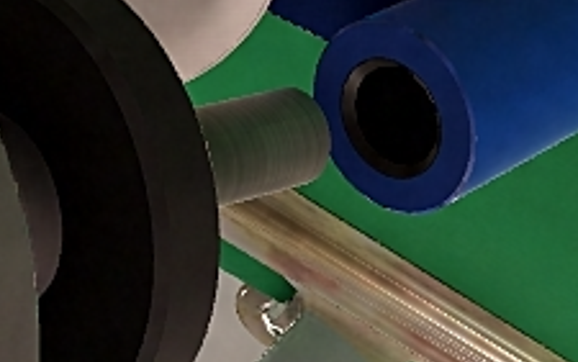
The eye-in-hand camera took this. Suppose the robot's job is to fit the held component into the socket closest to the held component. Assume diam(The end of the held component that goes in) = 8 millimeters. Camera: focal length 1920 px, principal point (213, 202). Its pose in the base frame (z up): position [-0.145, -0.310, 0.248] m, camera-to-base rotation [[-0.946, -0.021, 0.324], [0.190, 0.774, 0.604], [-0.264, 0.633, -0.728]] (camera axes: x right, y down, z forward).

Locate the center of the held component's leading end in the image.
(300, 134)
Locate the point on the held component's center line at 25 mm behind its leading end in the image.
(63, 192)
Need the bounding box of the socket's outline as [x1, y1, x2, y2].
[348, 67, 433, 167]
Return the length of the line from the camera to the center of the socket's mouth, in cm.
16.0 cm
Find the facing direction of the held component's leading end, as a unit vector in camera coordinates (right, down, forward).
[0.72, -0.19, 0.67]
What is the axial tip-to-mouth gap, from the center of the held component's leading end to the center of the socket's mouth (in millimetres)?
7.6 mm
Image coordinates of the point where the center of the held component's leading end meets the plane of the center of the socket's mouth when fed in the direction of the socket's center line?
(357, 104)
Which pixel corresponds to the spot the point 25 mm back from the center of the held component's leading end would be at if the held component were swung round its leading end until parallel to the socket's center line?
(84, 245)
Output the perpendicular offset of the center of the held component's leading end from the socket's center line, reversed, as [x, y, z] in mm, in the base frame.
[-3.1, 0.2, 1.4]
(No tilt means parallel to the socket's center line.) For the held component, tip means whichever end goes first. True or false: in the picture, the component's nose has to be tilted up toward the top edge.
True
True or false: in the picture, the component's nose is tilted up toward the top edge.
False
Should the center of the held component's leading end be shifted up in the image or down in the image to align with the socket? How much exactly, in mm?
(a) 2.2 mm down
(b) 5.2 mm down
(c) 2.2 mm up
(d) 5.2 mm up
a
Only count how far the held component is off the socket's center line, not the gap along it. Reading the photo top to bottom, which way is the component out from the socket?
Toward the top
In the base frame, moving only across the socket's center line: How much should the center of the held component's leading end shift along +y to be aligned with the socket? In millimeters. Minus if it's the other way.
+0.2
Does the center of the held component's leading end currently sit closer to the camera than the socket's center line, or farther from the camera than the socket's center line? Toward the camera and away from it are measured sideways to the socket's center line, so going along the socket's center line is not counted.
Farther
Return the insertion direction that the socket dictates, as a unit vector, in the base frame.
[-0.40, 0.26, -0.88]
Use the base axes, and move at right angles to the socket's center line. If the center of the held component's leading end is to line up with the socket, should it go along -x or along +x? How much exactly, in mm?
-x, 3.1 mm
